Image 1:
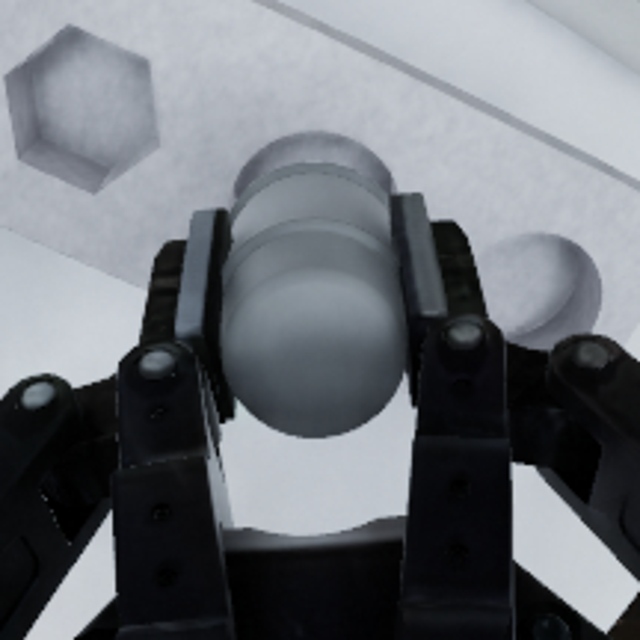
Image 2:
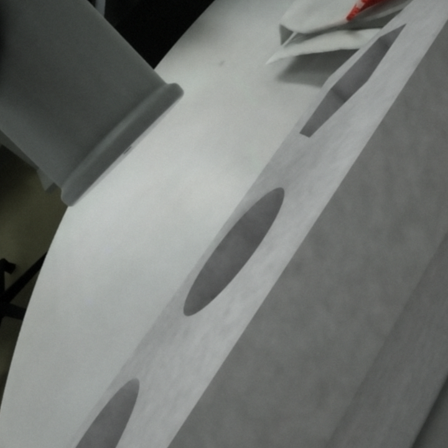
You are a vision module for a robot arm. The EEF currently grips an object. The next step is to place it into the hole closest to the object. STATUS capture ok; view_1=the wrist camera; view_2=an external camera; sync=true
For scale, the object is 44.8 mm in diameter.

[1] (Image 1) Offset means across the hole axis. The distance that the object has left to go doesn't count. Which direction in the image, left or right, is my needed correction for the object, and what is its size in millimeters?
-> Right, 0.7 mm

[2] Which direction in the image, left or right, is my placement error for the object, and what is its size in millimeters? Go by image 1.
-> Left, 0.7 mm

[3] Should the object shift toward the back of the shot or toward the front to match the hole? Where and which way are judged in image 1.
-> Toward the back

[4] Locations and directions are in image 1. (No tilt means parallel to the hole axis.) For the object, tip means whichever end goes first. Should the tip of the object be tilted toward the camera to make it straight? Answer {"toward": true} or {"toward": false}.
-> {"toward": true}

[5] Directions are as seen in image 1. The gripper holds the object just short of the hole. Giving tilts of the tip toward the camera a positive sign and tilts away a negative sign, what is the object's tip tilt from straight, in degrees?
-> -11°

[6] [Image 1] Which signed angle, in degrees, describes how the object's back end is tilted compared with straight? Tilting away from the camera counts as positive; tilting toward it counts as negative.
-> -11°
